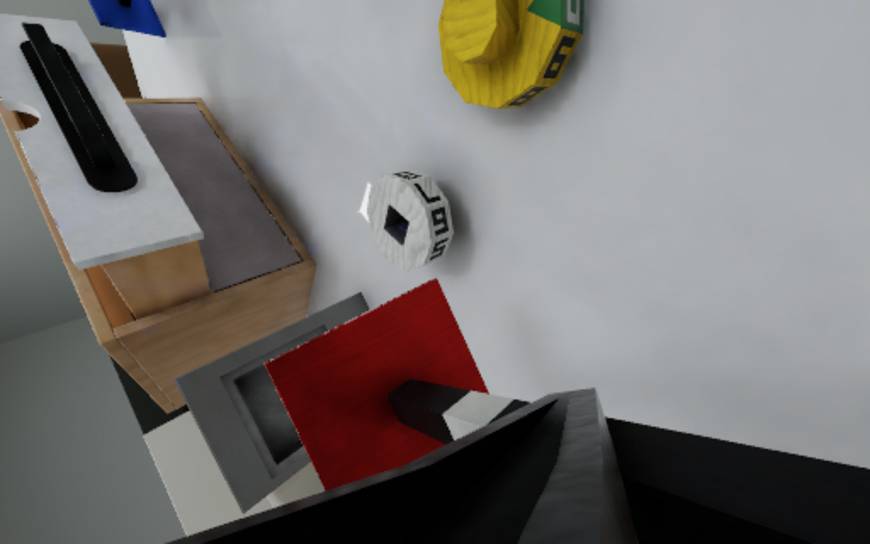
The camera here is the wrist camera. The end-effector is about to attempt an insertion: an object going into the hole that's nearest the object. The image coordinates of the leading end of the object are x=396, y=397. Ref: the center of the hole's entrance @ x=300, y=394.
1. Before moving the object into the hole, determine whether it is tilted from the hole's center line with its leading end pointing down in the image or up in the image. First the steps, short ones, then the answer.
Leading end at x=396, y=397
50 mm back along its center line: x=466, y=420
If it were straight, that would be at x=475, y=400
The difference has a component of 19.3 px down in the image
At about 3.68 px/mm, that's 19.3 / 3.68 = 5.2 mm
Its back end leans asin(5.2 / 50) = 6° that way, so its leading end points up in the image
=> up

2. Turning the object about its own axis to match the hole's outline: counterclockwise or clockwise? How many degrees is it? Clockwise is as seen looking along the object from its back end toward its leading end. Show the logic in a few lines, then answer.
Across its leading end, its midline runs from x=309, y=458 to x=461, y=351
Matched to the hole, that would run from x=310, y=459 to x=460, y=350
So it's rolled about 1° clockwise
=> counterclockwise, 1°

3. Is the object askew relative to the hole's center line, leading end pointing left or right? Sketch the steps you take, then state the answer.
Leading end at x=396, y=397
50 mm back along its center line: x=466, y=420
If it were straight, that would be at x=475, y=400
The difference has a component of 8.8 px left
At about 2.59 px/mm, that's 8.8 / 2.59 = 3.4 mm
Its back end leans asin(3.4 / 50) = 4° that way, so its leading end points right
=> right

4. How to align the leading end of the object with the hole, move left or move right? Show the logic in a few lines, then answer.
Leading end at x=396, y=397, hole at x=300, y=394
Gap along the axis ≈ 196.2 mm
Pushed straight in, it lands at x=293, y=392
Its miss has a component of 7.6 px left
Scale that way ≈ 1.17 px/mm
Offset = 7.6 / 1.17 = 6.5 mm
=> right
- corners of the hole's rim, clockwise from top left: x=233, y=379, x=321, y=334, x=357, y=406, x=276, y=465
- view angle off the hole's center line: 13°
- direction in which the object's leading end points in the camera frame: [-0.50, 0.19, 0.84]
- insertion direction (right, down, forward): [-0.56, 0.28, 0.78]
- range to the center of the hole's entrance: 33.4 cm
